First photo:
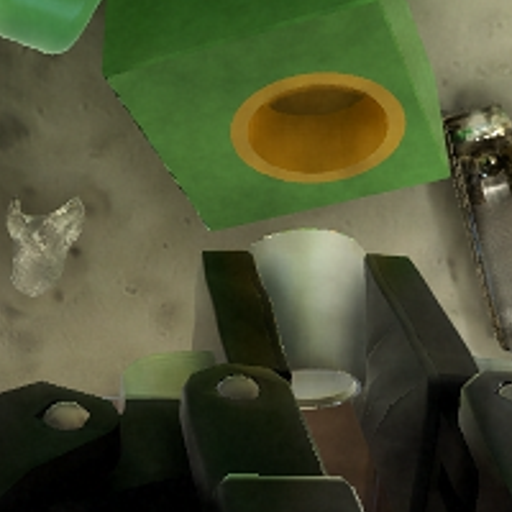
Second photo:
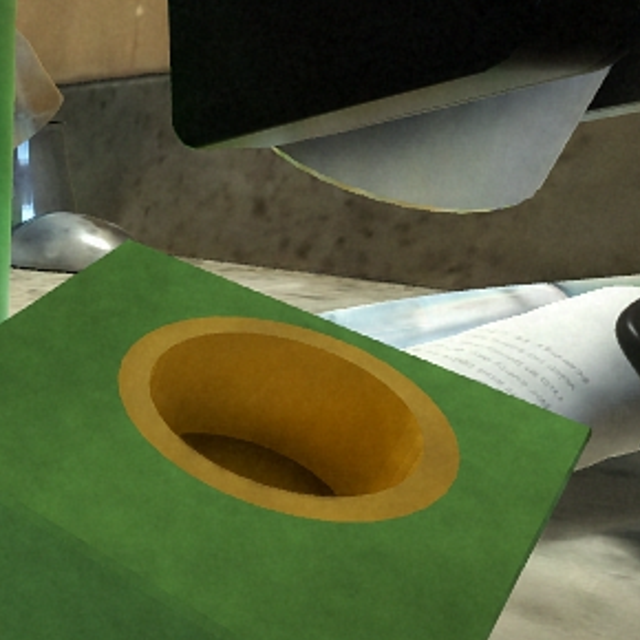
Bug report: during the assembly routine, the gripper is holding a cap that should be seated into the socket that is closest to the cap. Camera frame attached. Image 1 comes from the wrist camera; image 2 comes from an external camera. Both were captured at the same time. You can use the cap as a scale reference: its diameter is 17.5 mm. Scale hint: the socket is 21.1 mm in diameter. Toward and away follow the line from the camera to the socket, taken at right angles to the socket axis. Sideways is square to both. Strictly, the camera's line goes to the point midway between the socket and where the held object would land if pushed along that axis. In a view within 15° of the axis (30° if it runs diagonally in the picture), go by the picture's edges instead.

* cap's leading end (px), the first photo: x=302, y=258
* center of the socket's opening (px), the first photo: x=317, y=130
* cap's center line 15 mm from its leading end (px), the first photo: x=309, y=356
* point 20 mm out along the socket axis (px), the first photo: x=325, y=239
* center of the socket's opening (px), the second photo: x=281, y=405
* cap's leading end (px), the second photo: x=384, y=143
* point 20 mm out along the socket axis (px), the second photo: x=392, y=169
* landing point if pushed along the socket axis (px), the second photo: x=258, y=422
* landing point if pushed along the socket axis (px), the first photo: x=294, y=134
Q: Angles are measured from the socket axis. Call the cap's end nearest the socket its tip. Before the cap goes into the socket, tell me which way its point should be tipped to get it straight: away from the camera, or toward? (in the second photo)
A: Toward
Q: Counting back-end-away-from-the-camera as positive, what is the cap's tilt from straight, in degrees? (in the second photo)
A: -2 degrees
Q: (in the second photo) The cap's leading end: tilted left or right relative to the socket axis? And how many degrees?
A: left, 4°
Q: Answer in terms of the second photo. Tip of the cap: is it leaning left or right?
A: Left.
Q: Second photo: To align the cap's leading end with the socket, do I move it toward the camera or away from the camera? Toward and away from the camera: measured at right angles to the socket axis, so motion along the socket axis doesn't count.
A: away
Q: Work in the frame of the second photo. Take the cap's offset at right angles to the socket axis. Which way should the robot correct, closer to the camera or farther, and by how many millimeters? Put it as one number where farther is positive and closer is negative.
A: +3 mm
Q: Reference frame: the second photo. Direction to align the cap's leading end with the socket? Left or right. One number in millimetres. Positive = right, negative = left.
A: 1
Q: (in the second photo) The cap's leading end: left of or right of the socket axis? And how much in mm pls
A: left, 1 mm
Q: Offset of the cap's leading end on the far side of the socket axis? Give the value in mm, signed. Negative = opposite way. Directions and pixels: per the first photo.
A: 1
